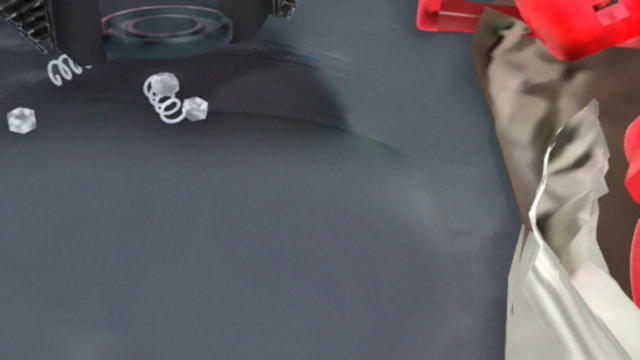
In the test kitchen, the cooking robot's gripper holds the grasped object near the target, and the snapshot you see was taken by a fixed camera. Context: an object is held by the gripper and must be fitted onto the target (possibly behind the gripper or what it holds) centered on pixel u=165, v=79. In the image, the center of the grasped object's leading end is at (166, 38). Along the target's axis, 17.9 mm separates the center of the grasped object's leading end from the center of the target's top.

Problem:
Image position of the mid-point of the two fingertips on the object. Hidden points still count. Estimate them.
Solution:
(169, 59)
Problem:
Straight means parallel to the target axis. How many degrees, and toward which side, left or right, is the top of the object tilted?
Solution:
5 degrees, left
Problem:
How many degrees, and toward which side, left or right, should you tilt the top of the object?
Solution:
5 degrees, right
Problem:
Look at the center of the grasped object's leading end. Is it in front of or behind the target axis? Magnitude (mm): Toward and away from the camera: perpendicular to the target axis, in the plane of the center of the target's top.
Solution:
0.7 mm behind
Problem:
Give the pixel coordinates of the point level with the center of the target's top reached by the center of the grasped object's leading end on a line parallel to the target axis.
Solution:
(166, 78)
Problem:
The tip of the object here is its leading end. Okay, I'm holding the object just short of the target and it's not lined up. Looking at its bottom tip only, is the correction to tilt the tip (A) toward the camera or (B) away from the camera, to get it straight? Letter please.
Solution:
B
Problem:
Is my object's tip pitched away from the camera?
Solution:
No.
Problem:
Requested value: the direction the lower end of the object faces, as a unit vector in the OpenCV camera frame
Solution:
[-0.01, 0.89, 0.47]
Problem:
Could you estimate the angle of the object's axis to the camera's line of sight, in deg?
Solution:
74
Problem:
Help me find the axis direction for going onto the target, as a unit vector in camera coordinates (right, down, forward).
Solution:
[-0.14, 0.69, 0.71]
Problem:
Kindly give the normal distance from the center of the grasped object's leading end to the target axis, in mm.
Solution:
0.8
